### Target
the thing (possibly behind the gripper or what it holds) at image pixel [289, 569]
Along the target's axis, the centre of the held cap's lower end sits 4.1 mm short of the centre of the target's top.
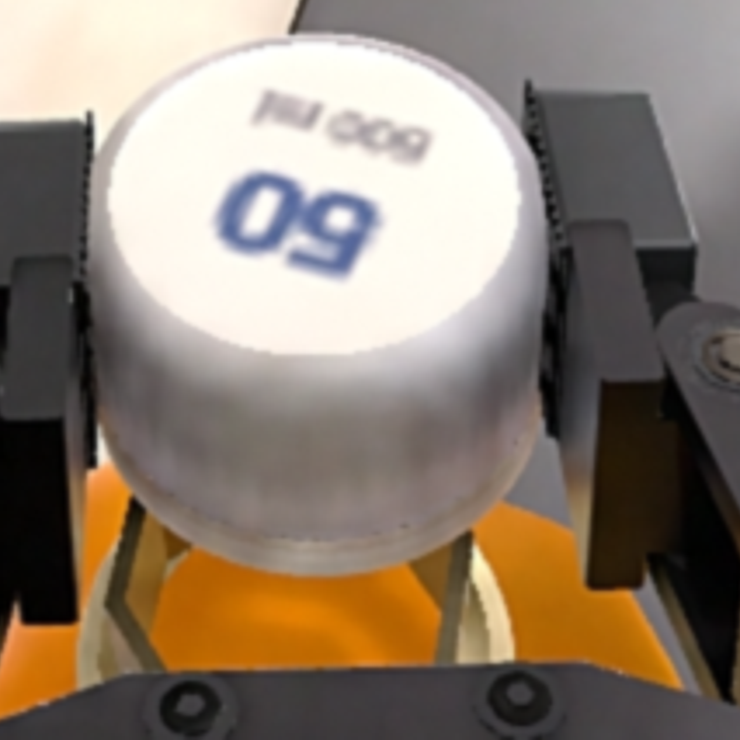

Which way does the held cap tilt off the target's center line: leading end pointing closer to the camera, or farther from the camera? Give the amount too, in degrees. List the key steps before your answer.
If it were straight, the held cap would be seen about 24° from end-on
It's seen about 37° from end-on
Its back end leans 37 - 24 = 13° farther from the camera, so its leading end points closer to the camera
Answer: 13 deg closer
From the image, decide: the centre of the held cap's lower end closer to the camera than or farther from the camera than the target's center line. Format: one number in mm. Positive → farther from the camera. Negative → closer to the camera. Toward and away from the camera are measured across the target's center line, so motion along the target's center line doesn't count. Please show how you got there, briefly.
Leading end at [317, 381], target at [289, 569]
Gap along the axis ≈ 4.1 mm
Pushed straight on, it lands at [318, 404]
Its miss has a component of 163.8 px farther from the camera
Scale that way ≈ 13.44 px/mm
Offset = 163.8 / 13.44 = 12.2 mm
Answer: 12.2
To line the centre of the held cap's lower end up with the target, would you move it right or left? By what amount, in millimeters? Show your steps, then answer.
Leading end at [317, 381], target at [289, 569]
Gap along the axis ≈ 4.1 mm
Pushed straight on, it lands at [318, 404]
Its miss has a component of 34.2 px right
Scale that way ≈ 13.85 px/mm
Offset = 34.2 / 13.85 = 2.5 mm
Answer: 2.5 mm left
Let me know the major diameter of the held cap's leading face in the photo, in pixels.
447
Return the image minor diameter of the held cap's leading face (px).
368
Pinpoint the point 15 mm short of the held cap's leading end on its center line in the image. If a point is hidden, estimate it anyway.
[314, 244]
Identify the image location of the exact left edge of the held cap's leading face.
[94, 386]
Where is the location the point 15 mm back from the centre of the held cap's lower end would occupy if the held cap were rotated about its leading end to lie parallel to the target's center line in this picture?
[315, 287]
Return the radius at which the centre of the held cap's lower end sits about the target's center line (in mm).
12.4
